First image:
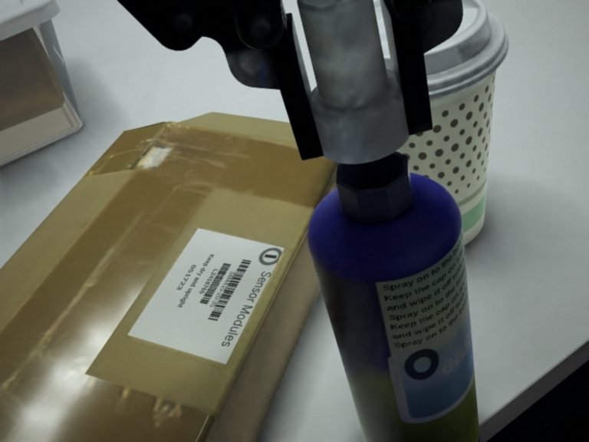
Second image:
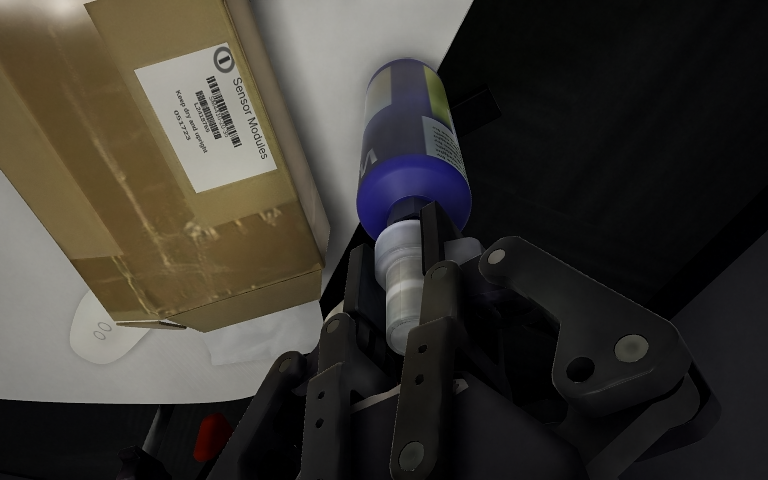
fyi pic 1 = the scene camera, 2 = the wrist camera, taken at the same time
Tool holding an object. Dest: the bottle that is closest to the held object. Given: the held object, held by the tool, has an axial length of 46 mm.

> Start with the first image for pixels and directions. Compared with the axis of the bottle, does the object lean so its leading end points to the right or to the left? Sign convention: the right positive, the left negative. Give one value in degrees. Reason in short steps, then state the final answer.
Leading end at (363, 134)
30 mm back along its center line: (344, 44)
If it were straight, that would be at (345, 43)
The difference has a component of 1.6 px to the left
At about 3.72 px/mm, that's 1.6 / 3.72 = 0.4 mm
Its back end leans asin(0.4 / 30) = 1° that way, so its leading end points to the right
Final answer: 1

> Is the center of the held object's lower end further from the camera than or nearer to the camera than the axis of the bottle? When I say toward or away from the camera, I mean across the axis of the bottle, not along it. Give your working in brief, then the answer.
The first image: leading end at (363, 134), bottle at (371, 169)
The second image: leading end at (412, 249), bottle at (415, 236)
Let g be the gap along the axis, d the offset away from the first image's camera, and s the offset to the right in the first image
s ≈ -0.3 mm
In the first image it looks 10.6 mm out along the axis: 0.81 g + 0.59 d = 10.6
In the second image it looks 4.8 mm out along the axis: 0.59 g - 0.7 d - 0.4 s = 4.8
Solving: g = 11.1 mm, d = 2.7 mm
Final answer: Further

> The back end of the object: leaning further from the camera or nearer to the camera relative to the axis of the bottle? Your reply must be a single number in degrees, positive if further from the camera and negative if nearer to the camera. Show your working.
Leading end at (363, 134)
30 mm back along its center line: (344, 44)
If it were straight, that would be at (345, 43)
The difference has a component of 1.0 px nearer to the camera
At about 1.63 px/mm, that's 1.0 / 1.63 = 0.6 mm
Its back end leans asin(0.6 / 30) = 1° that way, so its leading end points further from the camera
Final answer: -1
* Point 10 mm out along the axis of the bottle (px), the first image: (366, 142)
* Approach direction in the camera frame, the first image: [0.23, 0.74, 0.63]
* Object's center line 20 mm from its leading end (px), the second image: (413, 284)
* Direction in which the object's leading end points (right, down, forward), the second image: [0.01, -0.61, 0.79]
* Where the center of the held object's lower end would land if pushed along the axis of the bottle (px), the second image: (411, 232)
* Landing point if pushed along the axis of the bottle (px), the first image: (369, 164)

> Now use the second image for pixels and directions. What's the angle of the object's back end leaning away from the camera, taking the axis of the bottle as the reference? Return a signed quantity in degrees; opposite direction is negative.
1
